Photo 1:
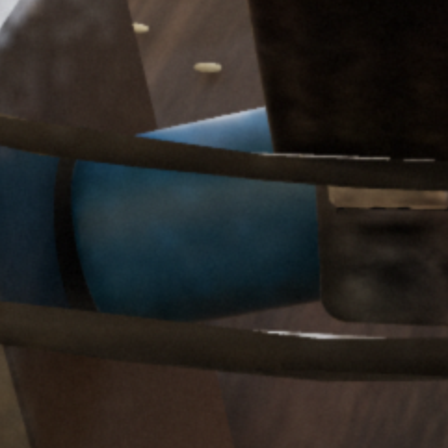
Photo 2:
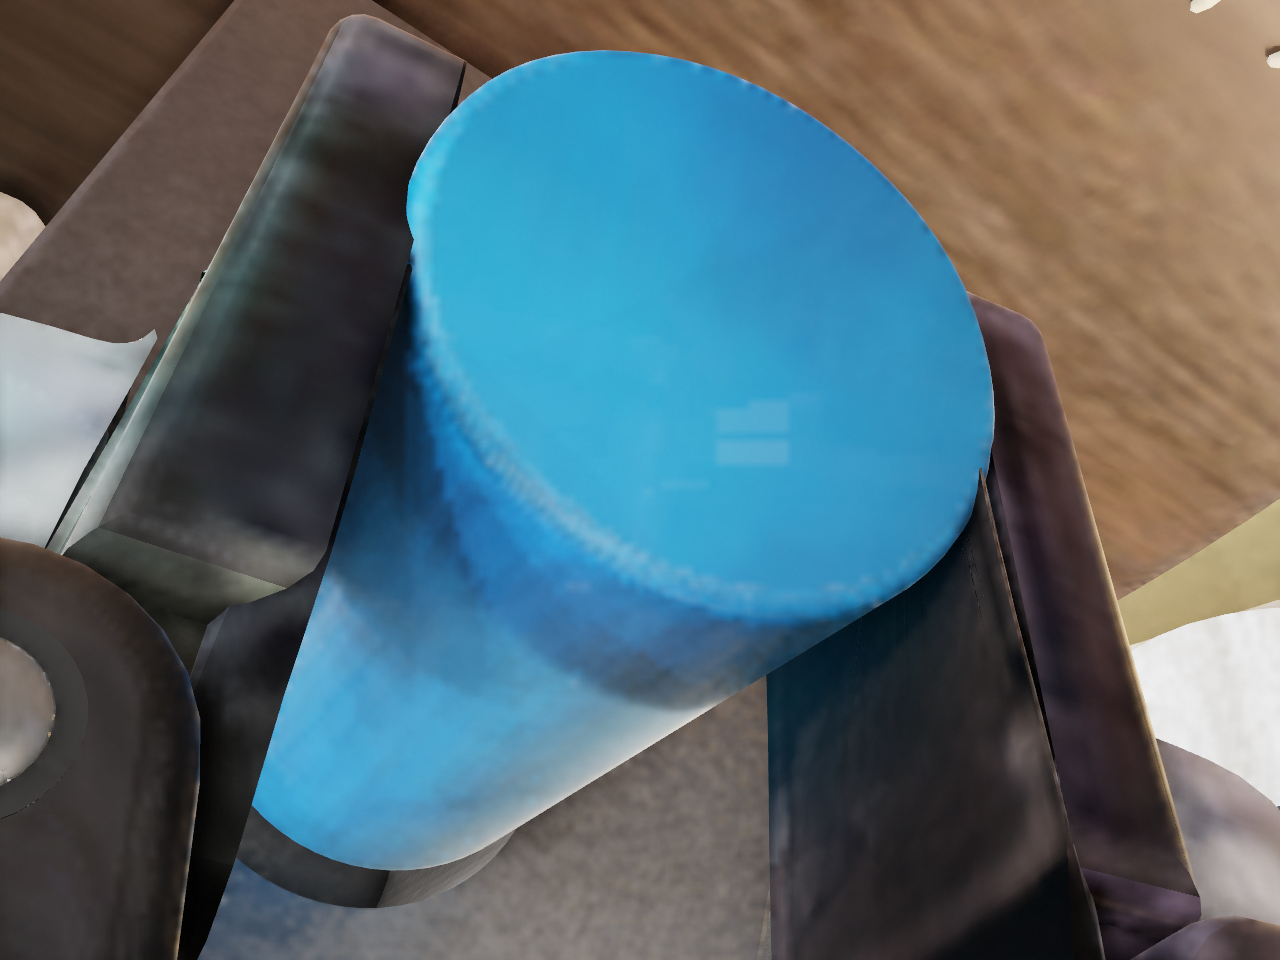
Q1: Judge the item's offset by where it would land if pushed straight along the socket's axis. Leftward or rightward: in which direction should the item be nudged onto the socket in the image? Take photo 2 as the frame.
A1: Leftward
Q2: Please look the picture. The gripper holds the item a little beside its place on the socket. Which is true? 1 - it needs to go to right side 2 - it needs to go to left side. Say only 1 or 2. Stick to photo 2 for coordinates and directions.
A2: 2
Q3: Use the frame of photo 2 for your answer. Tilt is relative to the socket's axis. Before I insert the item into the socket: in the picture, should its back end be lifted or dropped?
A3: Lifted
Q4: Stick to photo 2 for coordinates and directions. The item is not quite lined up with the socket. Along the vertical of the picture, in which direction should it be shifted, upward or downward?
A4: Downward
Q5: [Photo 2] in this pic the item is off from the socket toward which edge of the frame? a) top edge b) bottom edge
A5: a
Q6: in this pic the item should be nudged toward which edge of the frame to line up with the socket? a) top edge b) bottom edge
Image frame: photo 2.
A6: b
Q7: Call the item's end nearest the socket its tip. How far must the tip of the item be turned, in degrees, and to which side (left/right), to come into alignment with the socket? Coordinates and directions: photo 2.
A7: 6 degrees, left
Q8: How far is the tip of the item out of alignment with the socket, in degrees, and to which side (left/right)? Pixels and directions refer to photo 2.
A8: 6 degrees, right
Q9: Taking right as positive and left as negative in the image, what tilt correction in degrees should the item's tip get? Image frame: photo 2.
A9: -6°
